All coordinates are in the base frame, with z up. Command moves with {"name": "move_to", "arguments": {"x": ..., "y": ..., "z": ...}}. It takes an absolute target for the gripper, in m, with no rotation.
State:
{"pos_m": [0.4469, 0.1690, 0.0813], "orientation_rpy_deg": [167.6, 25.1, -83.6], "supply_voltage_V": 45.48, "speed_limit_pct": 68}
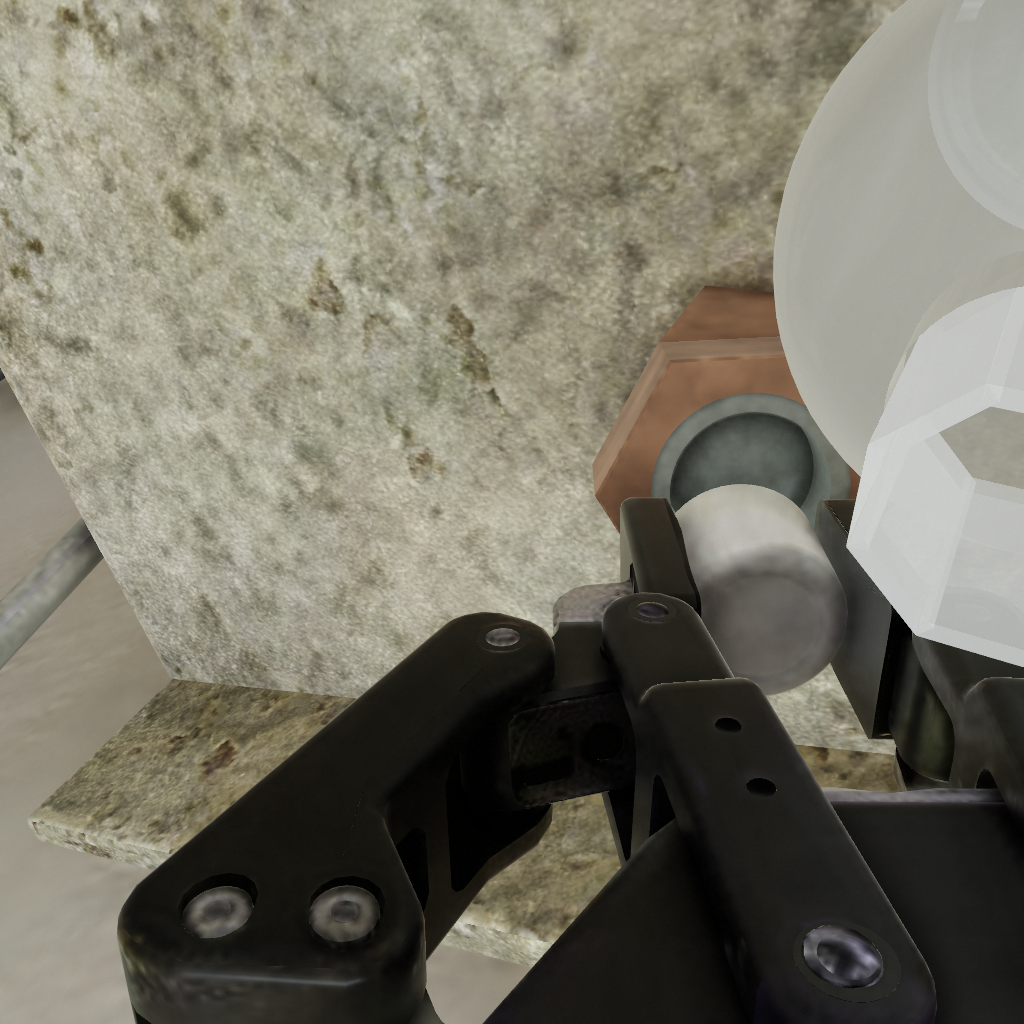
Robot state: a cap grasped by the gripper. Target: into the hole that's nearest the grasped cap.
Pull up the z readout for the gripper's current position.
0.0813 m
